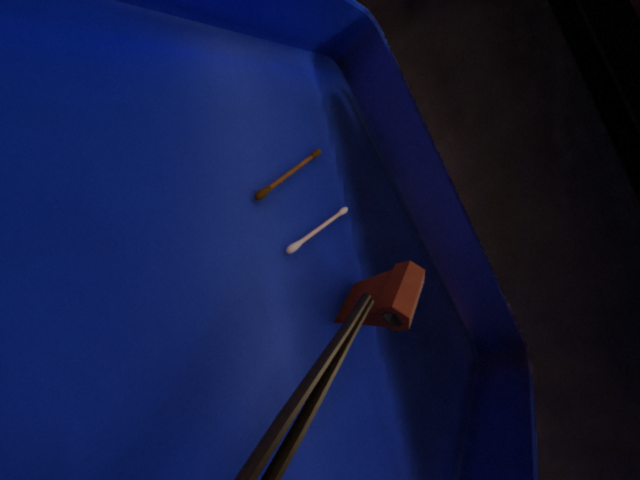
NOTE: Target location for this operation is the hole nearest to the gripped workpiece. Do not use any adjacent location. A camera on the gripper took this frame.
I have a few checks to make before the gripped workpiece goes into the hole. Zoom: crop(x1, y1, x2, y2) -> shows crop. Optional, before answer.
crop(290, 220, 460, 390)
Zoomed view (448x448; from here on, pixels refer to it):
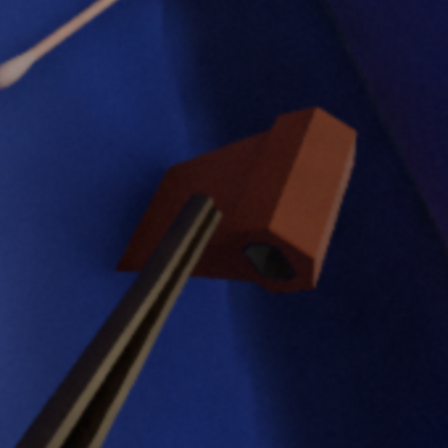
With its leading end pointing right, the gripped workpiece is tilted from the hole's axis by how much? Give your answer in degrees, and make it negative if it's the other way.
4
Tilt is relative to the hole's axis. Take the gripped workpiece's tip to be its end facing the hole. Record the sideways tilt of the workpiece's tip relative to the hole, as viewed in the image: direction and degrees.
Right, 4°
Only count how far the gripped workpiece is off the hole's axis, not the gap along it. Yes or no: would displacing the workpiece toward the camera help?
No
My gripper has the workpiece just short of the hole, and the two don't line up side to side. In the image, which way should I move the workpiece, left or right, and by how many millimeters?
Right, 14 mm
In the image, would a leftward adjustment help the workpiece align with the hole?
No
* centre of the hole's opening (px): (268, 261)
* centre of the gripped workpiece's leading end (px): (205, 206)
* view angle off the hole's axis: 55°
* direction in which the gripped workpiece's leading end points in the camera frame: [0.54, -0.55, 0.64]
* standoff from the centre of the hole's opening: 6 mm
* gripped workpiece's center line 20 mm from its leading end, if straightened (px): (158, 301)
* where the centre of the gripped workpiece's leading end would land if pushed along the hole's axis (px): (217, 182)
